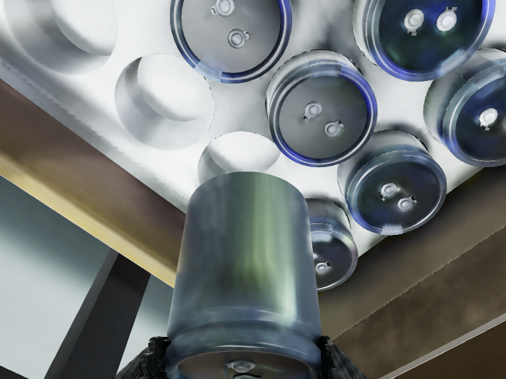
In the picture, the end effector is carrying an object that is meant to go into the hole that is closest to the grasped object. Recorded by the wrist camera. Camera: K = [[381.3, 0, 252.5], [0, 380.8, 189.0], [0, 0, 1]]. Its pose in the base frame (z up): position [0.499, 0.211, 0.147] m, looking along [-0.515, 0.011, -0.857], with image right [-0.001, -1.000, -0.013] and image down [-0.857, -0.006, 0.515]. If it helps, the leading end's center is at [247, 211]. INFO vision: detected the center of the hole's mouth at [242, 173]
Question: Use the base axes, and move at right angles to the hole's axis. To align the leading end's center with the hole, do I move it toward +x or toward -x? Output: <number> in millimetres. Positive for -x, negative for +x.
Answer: 11.1
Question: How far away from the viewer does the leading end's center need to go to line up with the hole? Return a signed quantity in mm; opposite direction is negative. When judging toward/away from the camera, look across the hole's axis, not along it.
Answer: 11.3
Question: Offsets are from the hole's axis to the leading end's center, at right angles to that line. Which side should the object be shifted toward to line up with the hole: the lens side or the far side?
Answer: the far side
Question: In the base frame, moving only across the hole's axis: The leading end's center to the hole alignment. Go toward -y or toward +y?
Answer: +y
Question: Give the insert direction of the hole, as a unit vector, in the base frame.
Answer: [0.00, 0.00, -1.00]
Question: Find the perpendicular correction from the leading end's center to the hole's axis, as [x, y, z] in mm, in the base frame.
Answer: [-11.1, 3.5, 0.0]
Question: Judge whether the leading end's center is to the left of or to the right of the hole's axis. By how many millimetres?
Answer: 2.8 mm right
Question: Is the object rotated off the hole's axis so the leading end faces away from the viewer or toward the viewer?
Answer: Toward
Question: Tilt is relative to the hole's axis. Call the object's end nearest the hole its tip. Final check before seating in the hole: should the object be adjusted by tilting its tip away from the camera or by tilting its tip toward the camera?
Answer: It should be adjusted by tilting its tip 16° away from the camera.
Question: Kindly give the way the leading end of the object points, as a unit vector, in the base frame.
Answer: [0.28, 0.00, -0.96]
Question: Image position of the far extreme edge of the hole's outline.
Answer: [240, 211]
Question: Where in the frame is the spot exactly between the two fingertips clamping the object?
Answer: [244, 358]
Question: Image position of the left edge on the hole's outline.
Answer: [197, 171]
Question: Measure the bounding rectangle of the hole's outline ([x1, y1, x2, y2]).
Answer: [197, 132, 287, 211]
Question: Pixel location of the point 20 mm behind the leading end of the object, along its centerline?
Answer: [246, 265]
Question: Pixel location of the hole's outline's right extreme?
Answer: [287, 176]
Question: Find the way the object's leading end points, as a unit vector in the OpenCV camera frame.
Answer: [0.01, -0.74, 0.68]
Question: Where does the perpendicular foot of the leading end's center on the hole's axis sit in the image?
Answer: [237, 238]
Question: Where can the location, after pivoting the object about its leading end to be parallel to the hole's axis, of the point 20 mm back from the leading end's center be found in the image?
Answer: [245, 251]
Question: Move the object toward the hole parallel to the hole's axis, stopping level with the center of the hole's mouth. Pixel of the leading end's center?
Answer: [250, 151]
